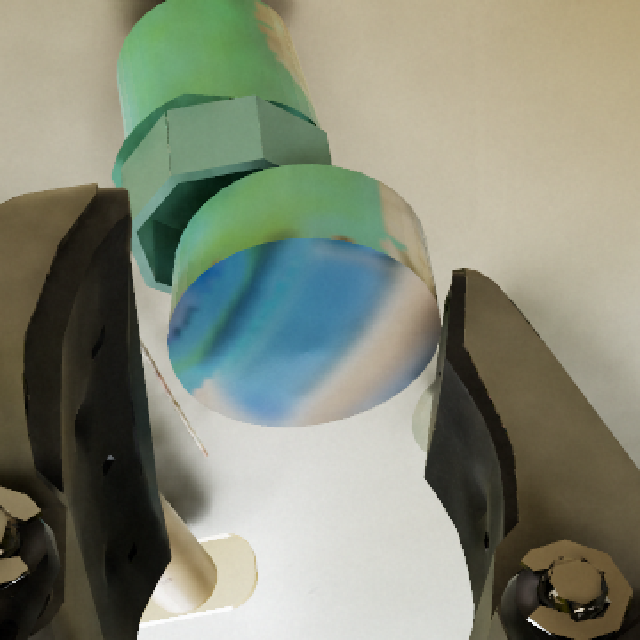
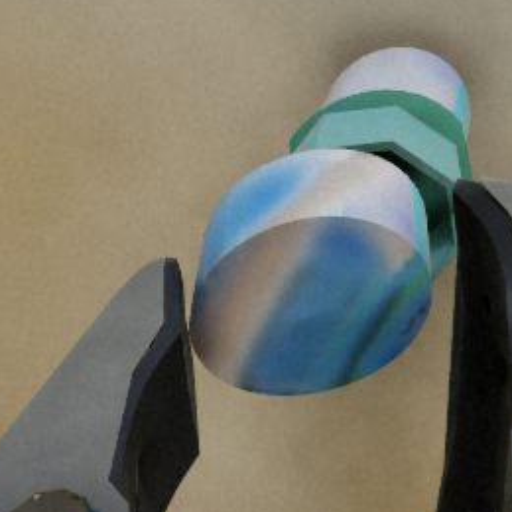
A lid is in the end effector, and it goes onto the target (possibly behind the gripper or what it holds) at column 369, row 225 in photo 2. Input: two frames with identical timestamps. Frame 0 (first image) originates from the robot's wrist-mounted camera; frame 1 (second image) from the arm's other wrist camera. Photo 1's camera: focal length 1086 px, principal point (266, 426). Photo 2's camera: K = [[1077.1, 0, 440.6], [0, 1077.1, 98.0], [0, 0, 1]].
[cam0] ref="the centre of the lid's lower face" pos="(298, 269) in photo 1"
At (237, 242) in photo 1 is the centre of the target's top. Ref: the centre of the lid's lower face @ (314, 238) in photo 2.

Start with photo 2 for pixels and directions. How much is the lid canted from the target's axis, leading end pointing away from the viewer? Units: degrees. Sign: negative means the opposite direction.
-8
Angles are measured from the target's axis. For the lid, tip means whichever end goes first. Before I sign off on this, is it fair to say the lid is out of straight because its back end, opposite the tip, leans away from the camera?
Yes
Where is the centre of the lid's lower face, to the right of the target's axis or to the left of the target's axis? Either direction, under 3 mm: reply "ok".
Left
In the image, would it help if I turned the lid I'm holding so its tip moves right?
Yes
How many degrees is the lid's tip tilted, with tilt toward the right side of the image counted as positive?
-10°
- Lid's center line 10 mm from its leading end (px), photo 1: (297, 326)
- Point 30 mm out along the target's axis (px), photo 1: (260, 451)
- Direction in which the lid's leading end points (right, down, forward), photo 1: [0.04, -0.76, 0.64]
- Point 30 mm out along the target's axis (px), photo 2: (347, 363)
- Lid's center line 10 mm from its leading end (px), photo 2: (315, 291)
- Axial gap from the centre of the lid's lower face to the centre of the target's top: 5 mm
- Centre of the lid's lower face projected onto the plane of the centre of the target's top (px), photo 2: (318, 221)
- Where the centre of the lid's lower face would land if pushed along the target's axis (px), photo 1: (294, 240)
